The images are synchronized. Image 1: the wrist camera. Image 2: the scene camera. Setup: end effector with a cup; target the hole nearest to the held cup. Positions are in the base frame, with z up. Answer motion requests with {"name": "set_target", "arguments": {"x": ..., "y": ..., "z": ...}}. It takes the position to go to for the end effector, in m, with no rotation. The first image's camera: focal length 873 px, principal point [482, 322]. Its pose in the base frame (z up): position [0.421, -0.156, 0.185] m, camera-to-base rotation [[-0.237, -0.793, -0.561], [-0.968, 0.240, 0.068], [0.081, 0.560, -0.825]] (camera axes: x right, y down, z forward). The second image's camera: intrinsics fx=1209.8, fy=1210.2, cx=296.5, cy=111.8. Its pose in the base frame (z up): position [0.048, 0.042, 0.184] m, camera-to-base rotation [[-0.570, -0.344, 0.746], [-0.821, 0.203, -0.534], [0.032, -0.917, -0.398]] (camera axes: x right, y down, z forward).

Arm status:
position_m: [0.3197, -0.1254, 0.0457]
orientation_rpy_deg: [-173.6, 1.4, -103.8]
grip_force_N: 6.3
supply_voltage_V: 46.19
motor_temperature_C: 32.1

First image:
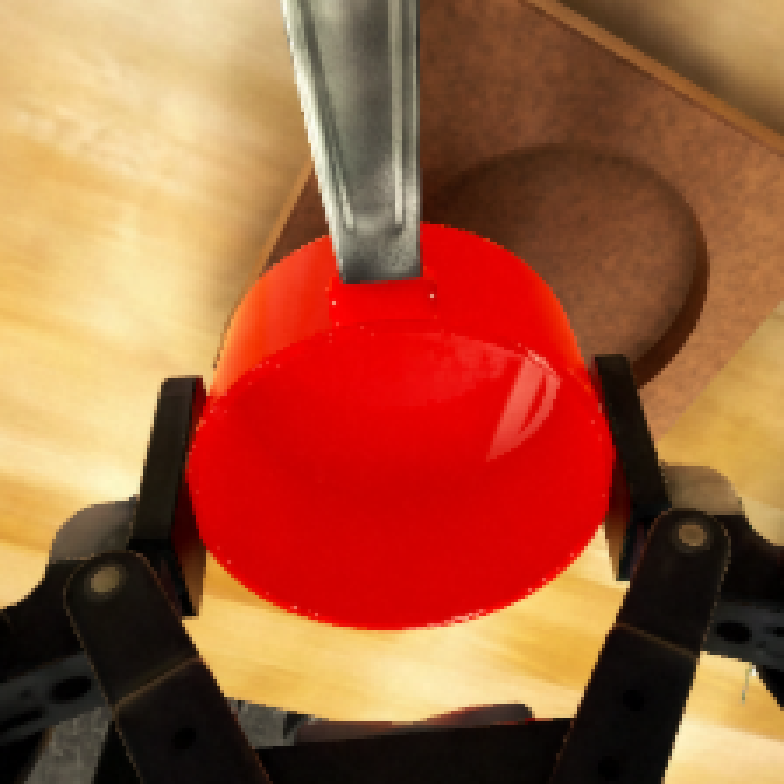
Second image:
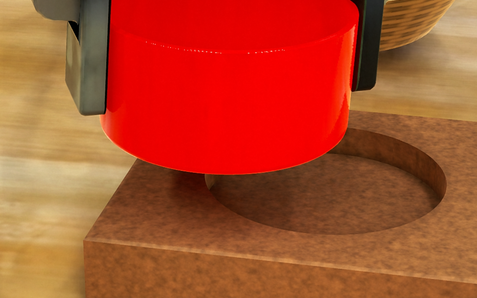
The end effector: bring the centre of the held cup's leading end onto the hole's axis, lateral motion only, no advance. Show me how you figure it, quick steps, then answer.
Now at [0.3197, -0.1254, 0.0457]
Move by [-0.0059, -0.0327, 0.0000]
x: 0.3197 - 0.0059 = 0.3138
y: -0.1254 - 0.0327 = -0.1581
z: 0.0457 + 0.0000 = 0.0457
Answer: {"name": "set_target", "arguments": {"x": 0.3138, "y": -0.1581, "z": 0.0457}}
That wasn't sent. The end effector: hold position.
{"name": "set_target", "arguments": {"x": 0.3197, "y": -0.1254, "z": 0.0457}}
